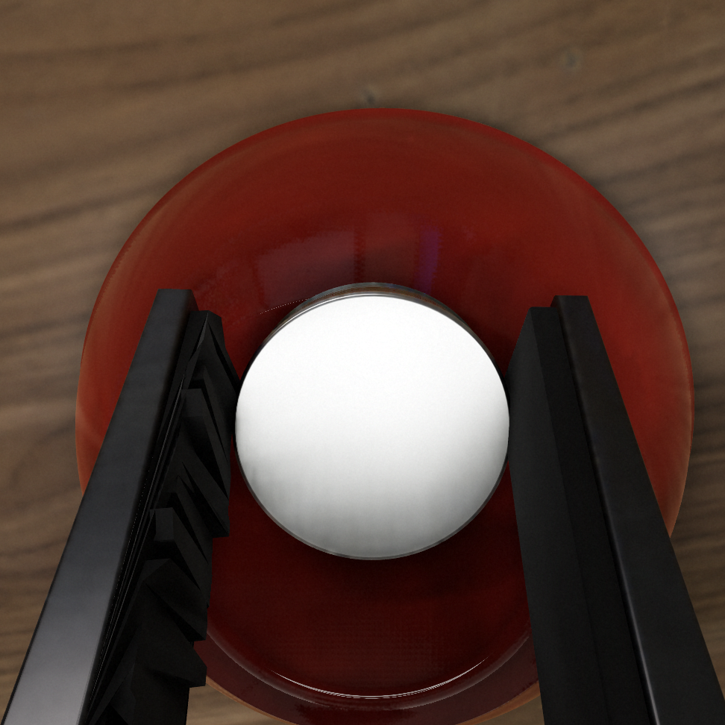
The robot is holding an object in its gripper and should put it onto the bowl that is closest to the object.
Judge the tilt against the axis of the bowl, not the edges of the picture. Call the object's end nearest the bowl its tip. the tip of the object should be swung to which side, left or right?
right
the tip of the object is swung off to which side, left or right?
left
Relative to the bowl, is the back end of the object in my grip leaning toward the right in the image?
Yes
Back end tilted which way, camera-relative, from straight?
Toward the camera.
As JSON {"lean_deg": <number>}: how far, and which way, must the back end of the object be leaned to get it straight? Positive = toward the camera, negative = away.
{"lean_deg": -2}
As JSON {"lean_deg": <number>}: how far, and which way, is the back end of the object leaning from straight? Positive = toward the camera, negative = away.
{"lean_deg": 2}
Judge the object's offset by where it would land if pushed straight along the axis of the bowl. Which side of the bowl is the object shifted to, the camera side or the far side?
The camera side, 26.4 mm.
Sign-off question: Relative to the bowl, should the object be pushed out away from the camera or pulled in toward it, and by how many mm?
Out away from the camera, 26.4 mm
